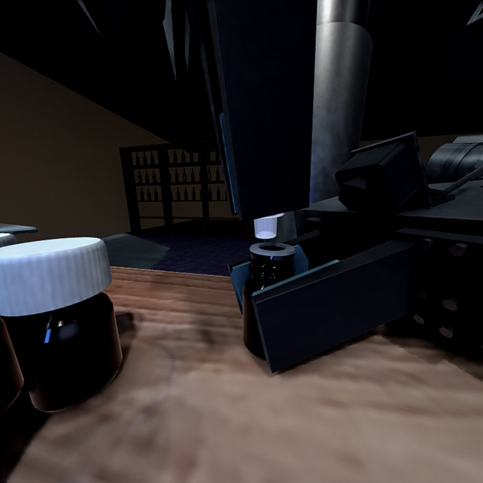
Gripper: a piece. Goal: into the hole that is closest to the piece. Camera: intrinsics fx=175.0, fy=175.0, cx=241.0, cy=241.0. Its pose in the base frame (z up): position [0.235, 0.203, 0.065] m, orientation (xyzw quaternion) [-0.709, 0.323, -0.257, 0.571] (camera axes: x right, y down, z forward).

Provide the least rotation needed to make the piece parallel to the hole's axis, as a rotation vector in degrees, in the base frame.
[-2, 7, 0]
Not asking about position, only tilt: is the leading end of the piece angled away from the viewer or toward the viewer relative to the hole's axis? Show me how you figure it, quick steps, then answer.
If it were straight, the piece would be seen about 80° from end-on
It's seen about 73° from end-on
Its upper end leans 80 - 73 = 7° toward the viewer, so its leading end points away from the viewer
Answer: away
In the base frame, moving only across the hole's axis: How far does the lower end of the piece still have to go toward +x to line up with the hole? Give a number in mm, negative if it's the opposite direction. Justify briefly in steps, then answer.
Move to the right ≈ 3.0 mm, along [0.53, -0.85, 0.00]
Move away from the viewer ≈ -9.6 mm, along [0.85, 0.53, 0.00]
x: 3.0 × 0.53 + -9.6 × 0.85 = -6.6 mm
Answer: -6.6
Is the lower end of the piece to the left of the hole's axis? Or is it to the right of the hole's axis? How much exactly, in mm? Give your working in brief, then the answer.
Leading end at (265, 235), hole at (272, 247)
Gap along the axis ≈ 3.1 mm
Pushed straight in, it lands at (265, 242)
Its miss has a component of 6.8 px to the left
Scale that way ≈ 2.24 px/mm
Offset = 6.8 / 2.24 = 3.0 mm
Answer: left, 3.0 mm
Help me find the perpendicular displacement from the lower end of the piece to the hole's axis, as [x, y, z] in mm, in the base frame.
[-6.5, -7.7, 0.0]
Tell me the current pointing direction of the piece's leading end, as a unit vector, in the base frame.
[0.13, 0.03, -0.99]
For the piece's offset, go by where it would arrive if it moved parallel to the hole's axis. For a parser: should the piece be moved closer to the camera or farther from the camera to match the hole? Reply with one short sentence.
It should be moved closer to the camera.
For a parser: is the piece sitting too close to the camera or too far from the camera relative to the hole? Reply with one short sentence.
It is too far from the camera.
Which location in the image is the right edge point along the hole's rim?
(285, 247)
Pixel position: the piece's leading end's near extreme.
(265, 239)
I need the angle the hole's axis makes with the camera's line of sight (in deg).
76 degrees
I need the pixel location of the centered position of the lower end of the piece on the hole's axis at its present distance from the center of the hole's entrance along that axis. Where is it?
(272, 239)
